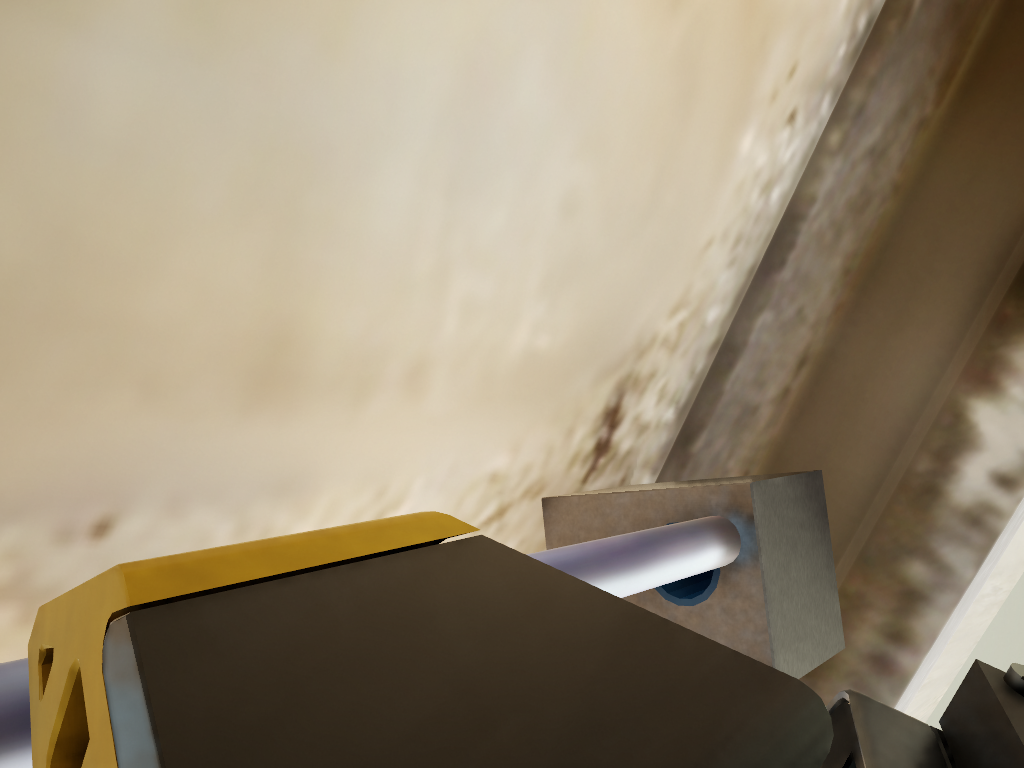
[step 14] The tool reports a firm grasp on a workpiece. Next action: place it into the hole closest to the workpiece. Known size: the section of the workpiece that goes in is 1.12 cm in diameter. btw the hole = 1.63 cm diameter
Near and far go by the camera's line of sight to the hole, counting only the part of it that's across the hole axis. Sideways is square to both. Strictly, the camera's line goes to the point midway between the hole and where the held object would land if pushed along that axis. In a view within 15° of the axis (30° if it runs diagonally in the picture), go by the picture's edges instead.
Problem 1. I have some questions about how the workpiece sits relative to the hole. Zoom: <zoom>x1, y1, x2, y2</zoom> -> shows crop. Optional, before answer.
<zoom>640, 400, 910, 670</zoom>
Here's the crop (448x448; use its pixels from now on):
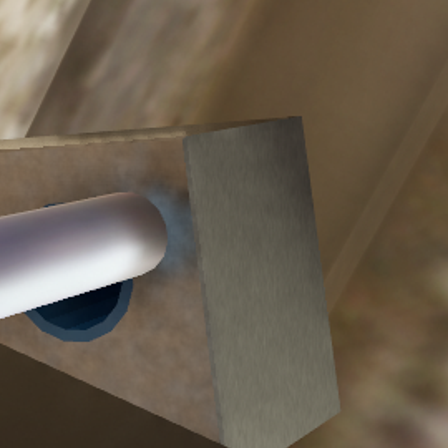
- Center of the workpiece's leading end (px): (128, 233)
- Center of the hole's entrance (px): (68, 272)
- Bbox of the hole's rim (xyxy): [18, 214, 121, 330]
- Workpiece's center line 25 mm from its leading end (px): (38, 257)
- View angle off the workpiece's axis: 27 degrees
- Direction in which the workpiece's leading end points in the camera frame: [0.63, 0.02, 0.78]
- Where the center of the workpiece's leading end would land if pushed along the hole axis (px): (139, 230)
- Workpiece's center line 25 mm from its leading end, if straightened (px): (40, 258)

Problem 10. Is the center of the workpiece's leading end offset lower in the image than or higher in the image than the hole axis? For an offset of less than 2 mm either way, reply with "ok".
Higher

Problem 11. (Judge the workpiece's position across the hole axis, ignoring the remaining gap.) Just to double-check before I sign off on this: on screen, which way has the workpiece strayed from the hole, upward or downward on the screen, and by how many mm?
Upward, 2.7 mm

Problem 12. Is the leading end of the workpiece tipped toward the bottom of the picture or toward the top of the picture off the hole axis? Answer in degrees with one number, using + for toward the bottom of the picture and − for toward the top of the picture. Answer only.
0

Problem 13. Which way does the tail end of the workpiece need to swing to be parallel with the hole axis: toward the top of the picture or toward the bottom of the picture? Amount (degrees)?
0 degrees

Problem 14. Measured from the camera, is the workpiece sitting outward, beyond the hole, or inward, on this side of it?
Inward

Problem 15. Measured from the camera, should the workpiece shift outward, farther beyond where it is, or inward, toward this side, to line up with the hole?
Outward

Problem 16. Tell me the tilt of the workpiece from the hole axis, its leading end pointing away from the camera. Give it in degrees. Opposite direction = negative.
0
